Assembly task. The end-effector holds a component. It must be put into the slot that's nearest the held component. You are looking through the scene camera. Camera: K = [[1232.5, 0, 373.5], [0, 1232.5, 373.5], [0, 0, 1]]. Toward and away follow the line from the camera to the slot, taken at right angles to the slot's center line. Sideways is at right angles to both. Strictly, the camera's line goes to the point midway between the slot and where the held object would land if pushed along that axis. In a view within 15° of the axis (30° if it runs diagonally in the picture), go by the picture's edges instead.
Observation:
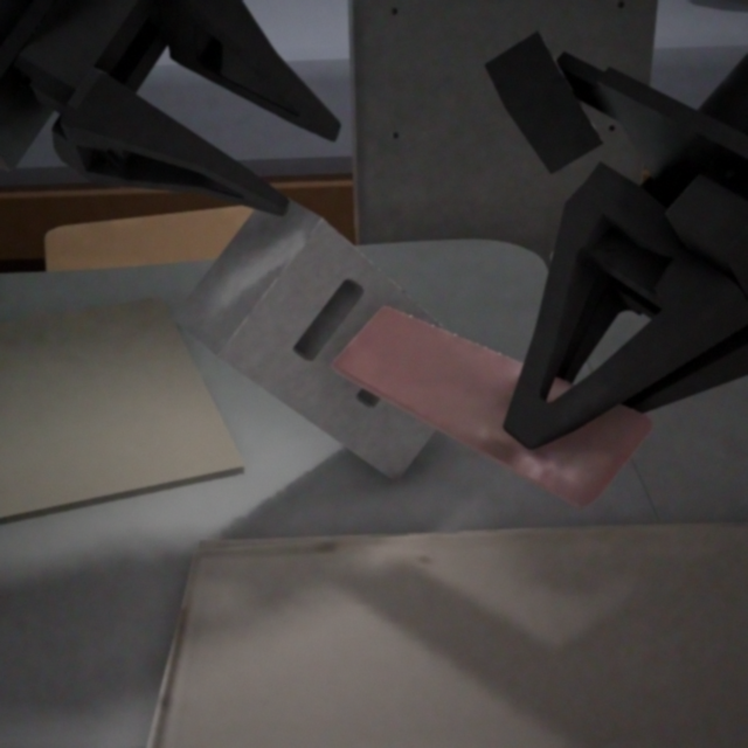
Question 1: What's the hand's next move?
Tilt the component's back end 7° down in the image and 8° towards the camera, pivoting on its leading end. Roll it 13° counterclockwise, as seen from its back end. Then slide it straight in.
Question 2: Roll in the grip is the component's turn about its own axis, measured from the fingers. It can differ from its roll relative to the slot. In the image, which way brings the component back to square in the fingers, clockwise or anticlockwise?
anticlockwise
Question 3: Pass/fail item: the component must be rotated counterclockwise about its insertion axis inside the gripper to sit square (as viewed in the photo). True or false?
True
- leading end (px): (358, 337)
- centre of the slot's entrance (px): (329, 319)
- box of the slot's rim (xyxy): [293, 278, 363, 360]
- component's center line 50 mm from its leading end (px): (461, 388)
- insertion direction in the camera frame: [-0.55, -0.39, 0.74]
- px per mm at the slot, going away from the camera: 2.1
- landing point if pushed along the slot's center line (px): (328, 317)
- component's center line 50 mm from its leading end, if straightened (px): (440, 394)
